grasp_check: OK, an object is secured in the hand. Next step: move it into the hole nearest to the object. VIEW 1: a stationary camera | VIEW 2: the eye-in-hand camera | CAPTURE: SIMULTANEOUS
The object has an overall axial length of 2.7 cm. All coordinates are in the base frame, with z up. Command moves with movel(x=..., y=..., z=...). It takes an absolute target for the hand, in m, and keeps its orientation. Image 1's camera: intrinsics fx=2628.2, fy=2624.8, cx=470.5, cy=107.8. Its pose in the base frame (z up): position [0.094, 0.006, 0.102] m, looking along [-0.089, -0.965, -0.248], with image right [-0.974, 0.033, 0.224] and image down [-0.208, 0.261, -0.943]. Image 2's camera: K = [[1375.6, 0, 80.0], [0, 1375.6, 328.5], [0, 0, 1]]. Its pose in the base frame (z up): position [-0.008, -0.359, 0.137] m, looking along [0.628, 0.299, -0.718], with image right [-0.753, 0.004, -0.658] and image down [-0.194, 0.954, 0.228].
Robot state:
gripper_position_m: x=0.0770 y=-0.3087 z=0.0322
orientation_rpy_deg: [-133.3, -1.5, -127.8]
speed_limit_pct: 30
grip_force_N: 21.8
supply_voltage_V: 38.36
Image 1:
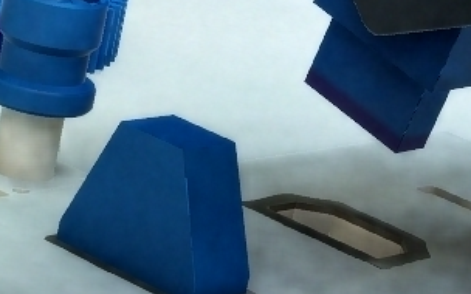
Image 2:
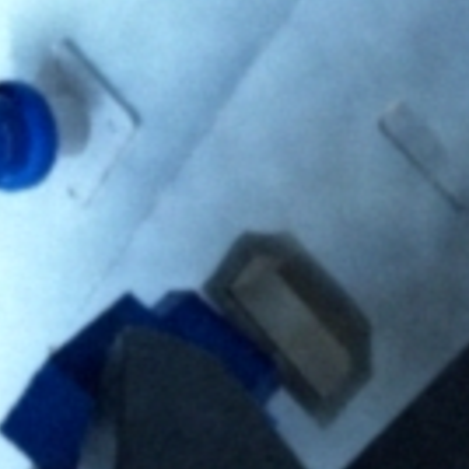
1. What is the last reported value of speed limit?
30%
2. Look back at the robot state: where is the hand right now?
x=0.0770 y=-0.3087 z=0.0322
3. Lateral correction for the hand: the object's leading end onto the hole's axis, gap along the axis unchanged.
movel(x=0.0767, y=-0.3087, z=0.0322)
